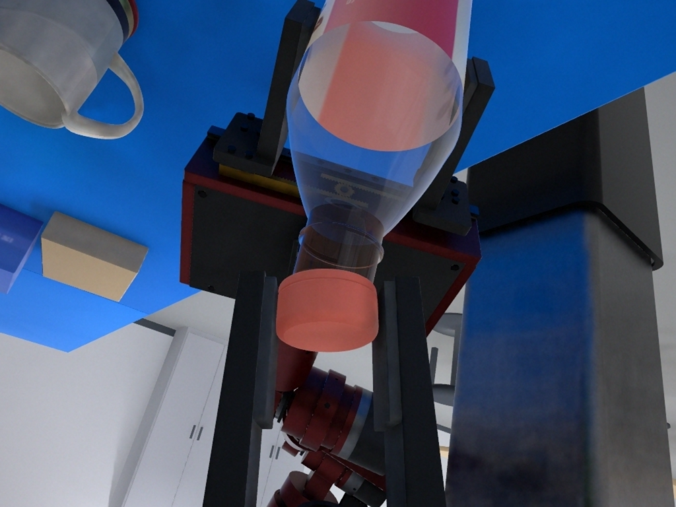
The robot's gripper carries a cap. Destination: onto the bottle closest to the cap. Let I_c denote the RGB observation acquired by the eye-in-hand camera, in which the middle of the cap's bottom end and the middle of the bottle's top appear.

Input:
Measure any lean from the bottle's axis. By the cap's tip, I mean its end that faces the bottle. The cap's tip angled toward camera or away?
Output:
away
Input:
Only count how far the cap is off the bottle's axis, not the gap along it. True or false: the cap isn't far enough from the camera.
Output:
True
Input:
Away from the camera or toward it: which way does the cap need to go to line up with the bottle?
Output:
away
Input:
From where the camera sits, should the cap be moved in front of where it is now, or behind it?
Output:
behind
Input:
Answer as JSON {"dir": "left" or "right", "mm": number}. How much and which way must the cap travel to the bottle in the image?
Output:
{"dir": "right", "mm": 1}
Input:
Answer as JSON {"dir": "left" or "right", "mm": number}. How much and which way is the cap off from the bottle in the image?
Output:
{"dir": "left", "mm": 1}
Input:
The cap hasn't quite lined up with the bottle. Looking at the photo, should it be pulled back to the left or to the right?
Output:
It should be pulled back to the right.
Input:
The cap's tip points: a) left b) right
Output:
a
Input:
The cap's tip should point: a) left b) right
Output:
b
